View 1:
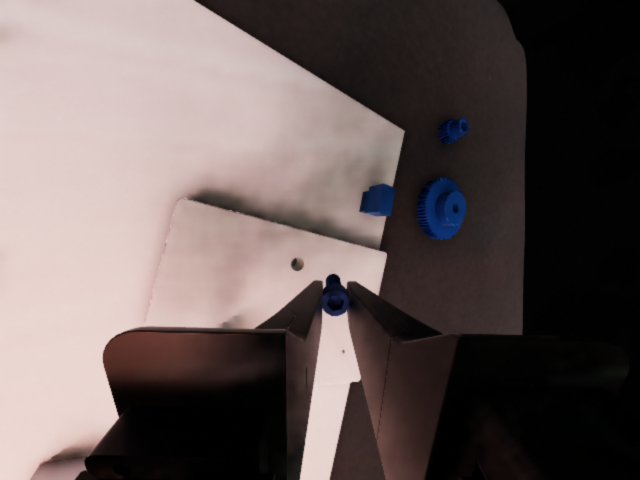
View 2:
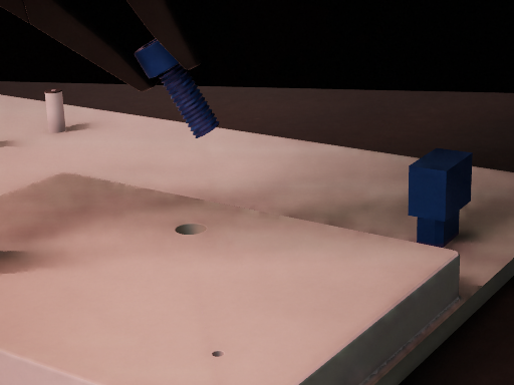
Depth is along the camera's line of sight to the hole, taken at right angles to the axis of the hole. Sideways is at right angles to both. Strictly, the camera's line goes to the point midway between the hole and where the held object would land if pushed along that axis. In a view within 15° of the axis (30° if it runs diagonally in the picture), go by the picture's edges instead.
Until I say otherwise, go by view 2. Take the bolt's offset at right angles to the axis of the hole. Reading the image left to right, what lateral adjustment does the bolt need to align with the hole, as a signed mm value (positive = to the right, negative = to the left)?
-6.2 mm

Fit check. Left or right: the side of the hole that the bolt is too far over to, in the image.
Right

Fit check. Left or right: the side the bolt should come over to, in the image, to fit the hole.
Left

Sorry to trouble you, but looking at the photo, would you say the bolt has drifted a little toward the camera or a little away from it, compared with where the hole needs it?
toward

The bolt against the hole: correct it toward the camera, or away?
away

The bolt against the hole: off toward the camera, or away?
toward the camera

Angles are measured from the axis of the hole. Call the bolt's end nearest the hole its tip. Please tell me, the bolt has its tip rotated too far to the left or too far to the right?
Too far to the right.

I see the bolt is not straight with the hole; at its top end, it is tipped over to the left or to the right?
It is tipped to the left.

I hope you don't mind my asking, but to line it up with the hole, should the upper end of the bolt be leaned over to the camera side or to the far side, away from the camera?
Camera side

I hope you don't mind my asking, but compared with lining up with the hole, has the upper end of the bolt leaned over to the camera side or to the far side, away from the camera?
Far side

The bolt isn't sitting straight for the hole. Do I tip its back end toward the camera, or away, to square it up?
Toward
